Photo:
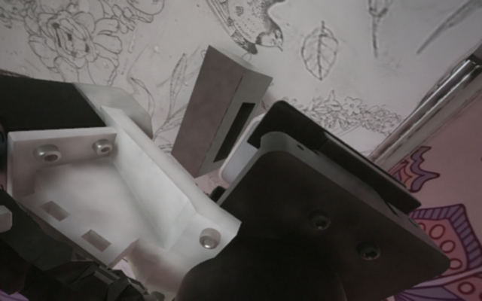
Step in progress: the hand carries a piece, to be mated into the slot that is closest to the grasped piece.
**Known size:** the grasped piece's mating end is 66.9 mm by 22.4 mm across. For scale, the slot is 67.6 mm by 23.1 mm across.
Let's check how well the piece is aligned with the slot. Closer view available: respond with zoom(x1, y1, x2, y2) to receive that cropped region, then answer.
zoom(140, 40, 300, 200)
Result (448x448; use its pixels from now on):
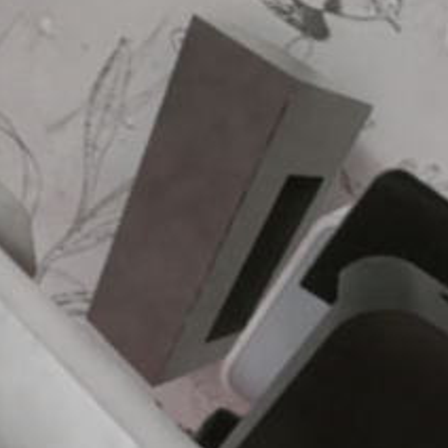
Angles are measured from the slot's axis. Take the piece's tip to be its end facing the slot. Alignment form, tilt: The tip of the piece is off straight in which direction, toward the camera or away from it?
The tip is off straight by 13° toward the camera.
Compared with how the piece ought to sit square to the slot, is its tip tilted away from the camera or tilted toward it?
Toward it
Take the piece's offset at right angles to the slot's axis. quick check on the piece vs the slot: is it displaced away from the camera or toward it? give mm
toward the camera, 18.6 mm
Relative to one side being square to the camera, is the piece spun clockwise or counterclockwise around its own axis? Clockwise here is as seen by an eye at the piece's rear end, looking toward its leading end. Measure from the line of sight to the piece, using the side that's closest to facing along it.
Counterclockwise
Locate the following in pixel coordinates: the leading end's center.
(277, 290)
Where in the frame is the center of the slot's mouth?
(262, 263)
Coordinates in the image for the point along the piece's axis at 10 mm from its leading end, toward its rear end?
(303, 311)
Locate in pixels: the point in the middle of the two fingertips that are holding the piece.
(348, 336)
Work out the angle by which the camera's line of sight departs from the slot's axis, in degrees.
65°
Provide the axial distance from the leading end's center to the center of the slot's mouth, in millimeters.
18.0 mm
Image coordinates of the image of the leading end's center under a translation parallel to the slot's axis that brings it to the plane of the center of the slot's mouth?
(235, 255)
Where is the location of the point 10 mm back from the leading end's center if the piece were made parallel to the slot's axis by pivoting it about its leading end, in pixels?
(301, 311)
